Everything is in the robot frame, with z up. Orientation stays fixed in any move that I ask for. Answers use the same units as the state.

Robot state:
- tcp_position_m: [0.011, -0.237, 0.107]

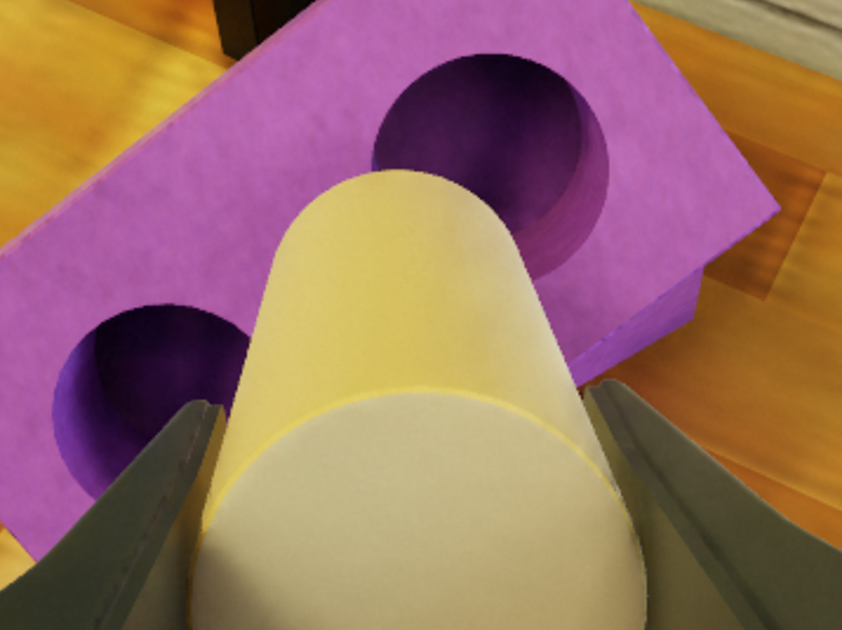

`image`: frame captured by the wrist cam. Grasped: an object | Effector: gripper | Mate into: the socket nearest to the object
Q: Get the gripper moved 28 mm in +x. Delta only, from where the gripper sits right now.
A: [0.028, 0.000, 0.000]
